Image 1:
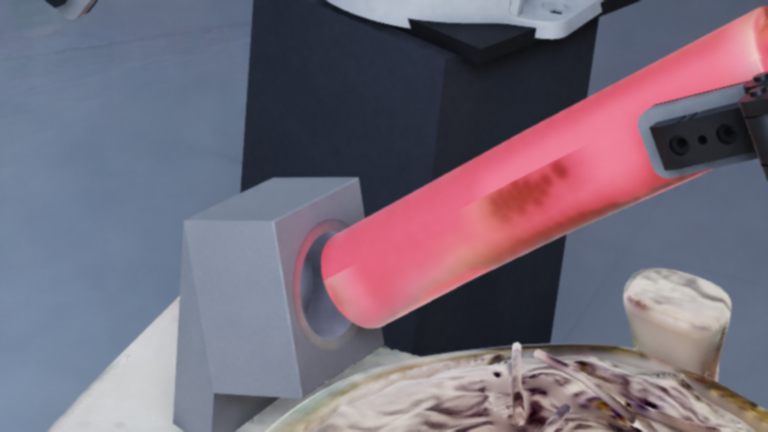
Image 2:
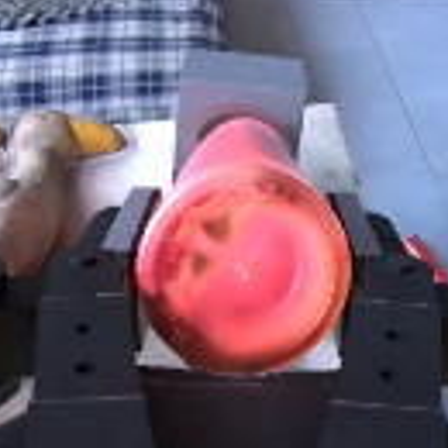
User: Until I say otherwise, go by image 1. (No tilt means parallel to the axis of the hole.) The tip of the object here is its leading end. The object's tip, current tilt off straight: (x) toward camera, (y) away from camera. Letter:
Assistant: y

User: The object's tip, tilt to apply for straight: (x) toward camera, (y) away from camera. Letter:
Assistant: x

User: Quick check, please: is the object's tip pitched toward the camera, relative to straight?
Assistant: No

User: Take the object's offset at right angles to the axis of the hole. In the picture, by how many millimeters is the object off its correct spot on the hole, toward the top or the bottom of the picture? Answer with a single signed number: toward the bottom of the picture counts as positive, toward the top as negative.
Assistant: -1.7 mm

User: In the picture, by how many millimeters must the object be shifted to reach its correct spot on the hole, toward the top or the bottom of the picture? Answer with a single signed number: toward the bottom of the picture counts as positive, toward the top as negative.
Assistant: +1.7 mm

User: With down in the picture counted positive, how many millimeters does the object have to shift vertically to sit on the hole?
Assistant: 1.7 mm

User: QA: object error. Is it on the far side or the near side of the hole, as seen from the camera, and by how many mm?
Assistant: Far side, 3.4 mm

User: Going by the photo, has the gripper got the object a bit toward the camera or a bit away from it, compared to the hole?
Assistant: A bit away from the camera, 3.4 mm.

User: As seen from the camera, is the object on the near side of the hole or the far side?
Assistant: far

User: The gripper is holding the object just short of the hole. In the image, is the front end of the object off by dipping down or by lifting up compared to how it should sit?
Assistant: down
